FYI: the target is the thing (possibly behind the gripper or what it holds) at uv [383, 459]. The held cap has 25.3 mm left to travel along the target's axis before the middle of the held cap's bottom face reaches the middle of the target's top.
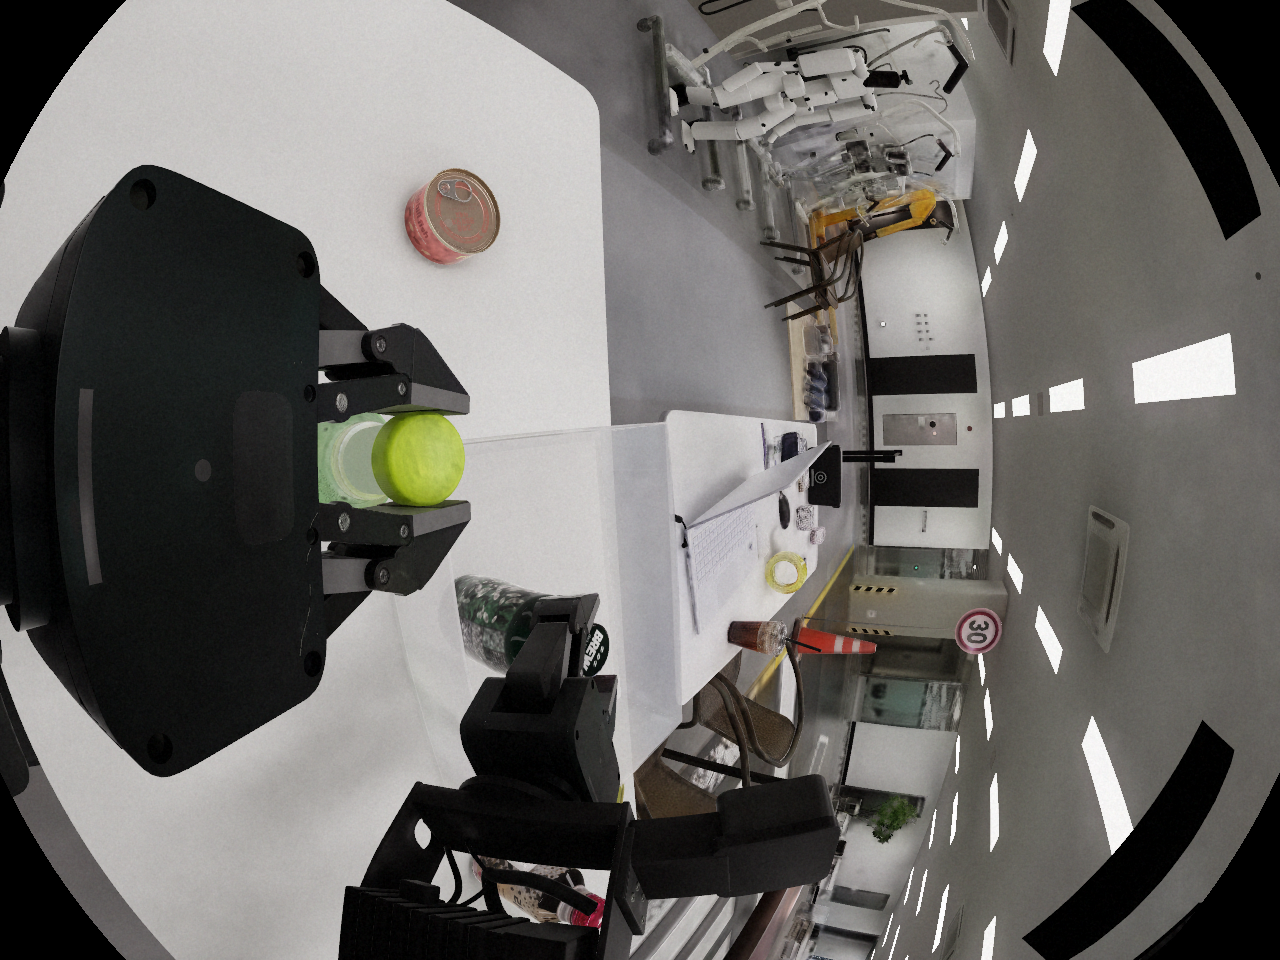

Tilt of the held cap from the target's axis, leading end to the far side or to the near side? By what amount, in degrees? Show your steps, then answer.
If it were straight, the held cap would be seen about 30° from end-on
It's seen about 29° from end-on
Its tail end leans 30 - 29 = 1° to the near side, so its leading end points to the far side
Answer: far side, 1°
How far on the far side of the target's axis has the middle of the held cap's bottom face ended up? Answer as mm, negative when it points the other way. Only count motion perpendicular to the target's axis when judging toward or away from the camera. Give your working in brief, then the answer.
Leading end at [411, 459], target at [383, 459]
Gap along the axis ≈ 25.3 mm
Pushed straight on, it lands at [379, 460]
Its miss has a component of 4.5 px to the near side
Scale that way ≈ 2.31 px/mm
Offset = 4.5 / 2.31 = 1.9 mm
Answer: -1.9
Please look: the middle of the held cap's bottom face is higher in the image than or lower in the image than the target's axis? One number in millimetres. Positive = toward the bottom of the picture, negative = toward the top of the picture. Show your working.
Leading end at [411, 459], target at [383, 459]
Gap along the axis ≈ 25.3 mm
Pushed straight on, it lands at [379, 460]
Its miss has a component of 0.5 px toward the bottom of the picture
Scale that way ≈ 2.7 px/mm
Offset = 0.5 / 2.7 = 0.2 mm
Answer: 0.2
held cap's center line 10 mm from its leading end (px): [426, 458]
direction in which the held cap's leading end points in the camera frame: [-0.82, -0.02, 0.57]
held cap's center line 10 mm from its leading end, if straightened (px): [427, 458]
